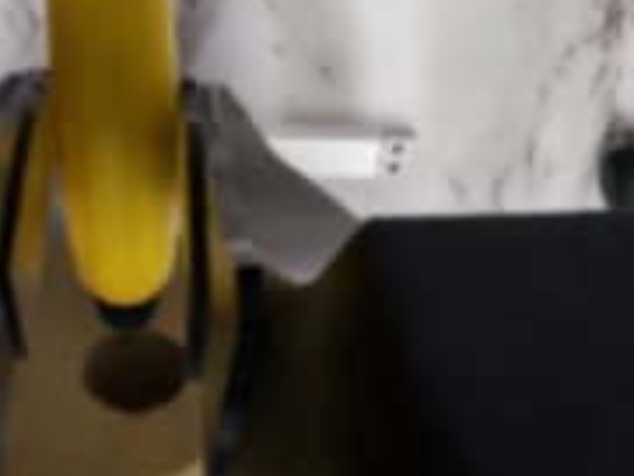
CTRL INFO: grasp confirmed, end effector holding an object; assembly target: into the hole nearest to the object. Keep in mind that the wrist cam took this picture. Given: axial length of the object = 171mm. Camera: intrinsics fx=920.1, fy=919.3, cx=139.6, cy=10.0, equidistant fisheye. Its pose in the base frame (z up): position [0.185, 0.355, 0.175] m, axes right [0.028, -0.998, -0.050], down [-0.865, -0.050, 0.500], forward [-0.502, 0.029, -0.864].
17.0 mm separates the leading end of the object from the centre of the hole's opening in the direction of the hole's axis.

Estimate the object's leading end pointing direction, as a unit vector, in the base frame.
[-0.99, -0.05, -0.09]
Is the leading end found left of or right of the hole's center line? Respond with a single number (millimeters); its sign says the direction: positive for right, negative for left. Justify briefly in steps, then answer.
Leading end at x=127, y=316, hole at x=135, y=369
Gap along the axis ≈ 17.0 mm
Pushed straight in, it lands at x=134, y=368
Its miss has a component of 1.1 px left
Scale that way ≈ 4.78 px/mm
Offset = 1.1 / 4.78 = 0.2 mm
=> -0.2
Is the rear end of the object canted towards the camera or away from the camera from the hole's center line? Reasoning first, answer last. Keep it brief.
Leading end at x=127, y=316
50 mm back along its center line: x=116, y=131
If it were straight, that would be at x=104, y=114
The difference has a component of 17.1 px towards the camera
At about 3.69 px/mm, that's 17.1 / 3.69 = 4.6 mm
Its rear end leans asin(4.6 / 50) = 5° that way, so its leading end points away from the camera
=> Towards
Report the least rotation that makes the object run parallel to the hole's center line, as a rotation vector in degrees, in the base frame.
[0, 5, 3]
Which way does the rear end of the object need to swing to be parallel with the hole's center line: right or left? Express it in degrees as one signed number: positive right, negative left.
-2
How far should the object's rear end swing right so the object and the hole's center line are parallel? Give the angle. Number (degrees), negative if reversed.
-2
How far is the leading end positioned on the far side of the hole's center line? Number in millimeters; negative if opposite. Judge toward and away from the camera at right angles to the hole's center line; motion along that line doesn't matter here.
0.3
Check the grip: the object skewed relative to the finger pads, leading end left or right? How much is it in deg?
Right, 1°
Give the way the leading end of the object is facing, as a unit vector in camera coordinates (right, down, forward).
[0.03, 0.82, 0.57]
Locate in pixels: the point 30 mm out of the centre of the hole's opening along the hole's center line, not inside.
x=124, y=272
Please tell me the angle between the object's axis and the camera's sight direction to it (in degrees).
36°
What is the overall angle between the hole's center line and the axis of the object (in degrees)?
6°
